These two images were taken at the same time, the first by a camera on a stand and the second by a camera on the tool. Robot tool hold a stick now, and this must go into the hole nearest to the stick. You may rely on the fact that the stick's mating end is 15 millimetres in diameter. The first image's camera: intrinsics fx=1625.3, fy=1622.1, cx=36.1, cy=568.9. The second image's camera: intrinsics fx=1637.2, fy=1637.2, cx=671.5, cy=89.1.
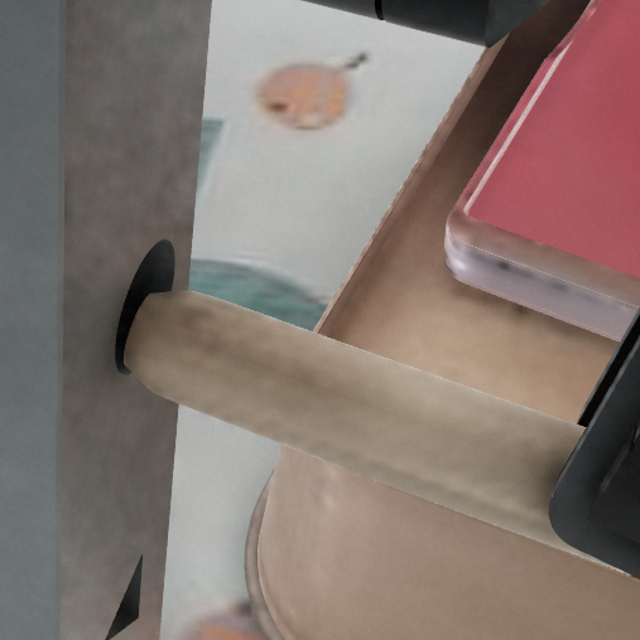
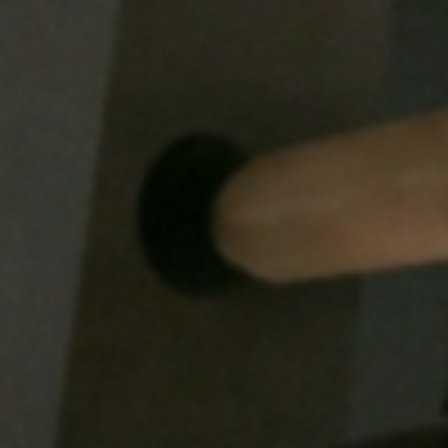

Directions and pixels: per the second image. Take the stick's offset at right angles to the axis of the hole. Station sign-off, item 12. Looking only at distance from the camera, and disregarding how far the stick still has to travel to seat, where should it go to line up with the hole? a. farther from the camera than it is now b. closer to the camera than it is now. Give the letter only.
b
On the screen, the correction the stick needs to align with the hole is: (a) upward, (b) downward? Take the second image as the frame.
(a) upward
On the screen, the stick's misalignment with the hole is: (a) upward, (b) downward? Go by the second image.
(b) downward
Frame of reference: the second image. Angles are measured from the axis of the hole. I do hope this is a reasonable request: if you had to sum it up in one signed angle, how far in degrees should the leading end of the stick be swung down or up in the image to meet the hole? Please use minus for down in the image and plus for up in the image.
+5°
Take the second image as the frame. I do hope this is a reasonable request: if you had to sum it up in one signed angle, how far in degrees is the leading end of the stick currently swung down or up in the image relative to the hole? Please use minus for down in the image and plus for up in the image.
-5°
